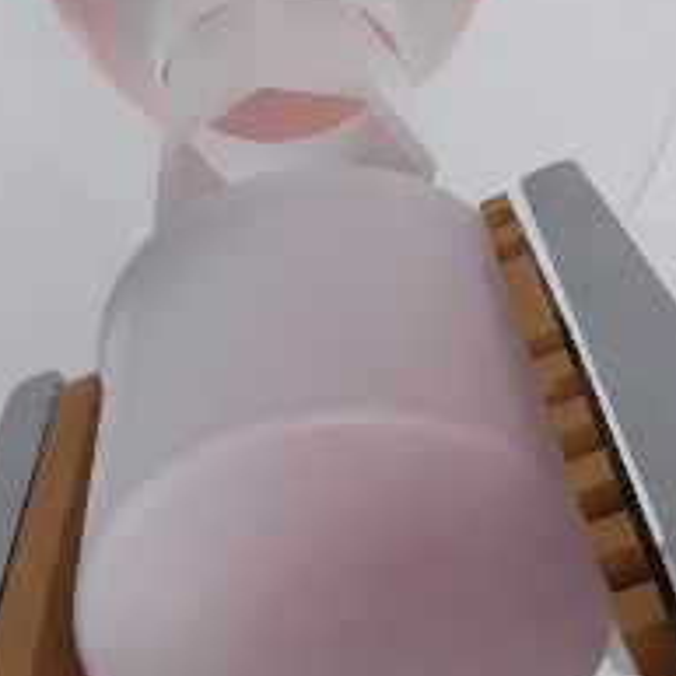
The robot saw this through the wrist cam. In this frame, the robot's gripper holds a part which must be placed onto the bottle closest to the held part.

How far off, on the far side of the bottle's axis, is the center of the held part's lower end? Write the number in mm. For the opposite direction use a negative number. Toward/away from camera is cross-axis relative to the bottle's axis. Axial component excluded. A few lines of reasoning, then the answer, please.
Leading end at (323, 361), bottle at (294, 200)
Gap along the axis ≈ 19.0 mm
Pushed straight on, it lands at (306, 217)
Its miss has a component of 19.0 px further from the camera
Scale that way ≈ 10.27 px/mm
Offset = 19.0 / 10.27 = 1.9 mm
Final answer: 1.9
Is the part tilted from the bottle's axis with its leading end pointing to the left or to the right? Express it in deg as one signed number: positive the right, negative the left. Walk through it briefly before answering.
Leading end at (323, 361)
20 mm back along its center line: (347, 596)
If it were straight, that would be at (350, 593)
The difference has a component of 3.9 px to the left
At about 18.18 px/mm, that's 3.9 / 18.18 = 0.2 mm
Its tail end leans asin(0.2 / 20) = 1° that way, so its leading end points to the right
Final answer: 1
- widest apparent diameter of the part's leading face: 450 px
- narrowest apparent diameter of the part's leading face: 364 px
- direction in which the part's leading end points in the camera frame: [-0.03, -0.40, 0.92]
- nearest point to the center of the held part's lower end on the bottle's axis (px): (308, 341)
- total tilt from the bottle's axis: 1°
